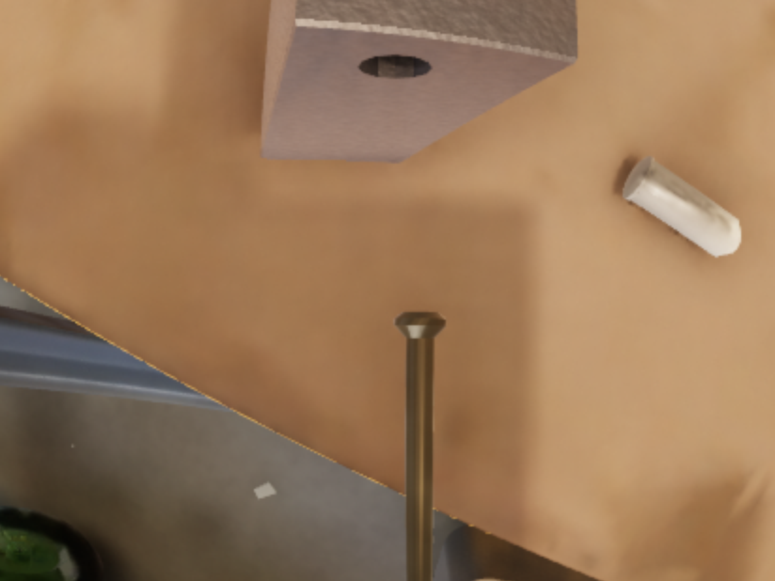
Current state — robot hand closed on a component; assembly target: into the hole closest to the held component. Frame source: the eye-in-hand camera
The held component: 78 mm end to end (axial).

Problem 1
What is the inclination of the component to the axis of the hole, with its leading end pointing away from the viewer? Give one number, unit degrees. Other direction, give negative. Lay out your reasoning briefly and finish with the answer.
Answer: If it were straight, the component would be seen about 94° from end-on
It's seen about 88° from end-on
Its rear end leans 94 - 88 = 6° toward the viewer, so its leading end points away from the viewer
So: +6

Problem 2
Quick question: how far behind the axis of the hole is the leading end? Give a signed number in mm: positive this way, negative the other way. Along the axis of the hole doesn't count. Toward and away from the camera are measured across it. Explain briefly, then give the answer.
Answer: Leading end at (420, 312), hole at (395, 67)
Gap along the axis ≈ 24.1 mm
Pushed straight in, it lands at (424, 55)
Its miss has a component of 12.5 px toward the viewer
Scale that way ≈ 3.43 px/mm
Offset = 12.5 / 3.43 = 3.6 mm
So: -3.6

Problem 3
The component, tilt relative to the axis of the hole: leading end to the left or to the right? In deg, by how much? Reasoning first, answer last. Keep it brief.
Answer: Leading end at (420, 312)
20 mm back along its center line: (419, 526)
If it were straight, that would be at (420, 518)
The difference has a component of 1.3 px to the left
At about 10.43 px/mm, that's 1.3 / 10.43 = 0.1 mm
Its rear end leans asin(0.1 / 20) = 0° that way
So: 0 degrees

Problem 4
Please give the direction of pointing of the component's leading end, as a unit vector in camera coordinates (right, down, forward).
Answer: [0.01, -1.00, -0.05]

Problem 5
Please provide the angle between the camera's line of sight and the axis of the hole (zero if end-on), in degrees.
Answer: 71 degrees

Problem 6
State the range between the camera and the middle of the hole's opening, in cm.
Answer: 6.1 cm

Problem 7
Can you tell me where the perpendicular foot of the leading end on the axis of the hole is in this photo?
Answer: (390, 309)
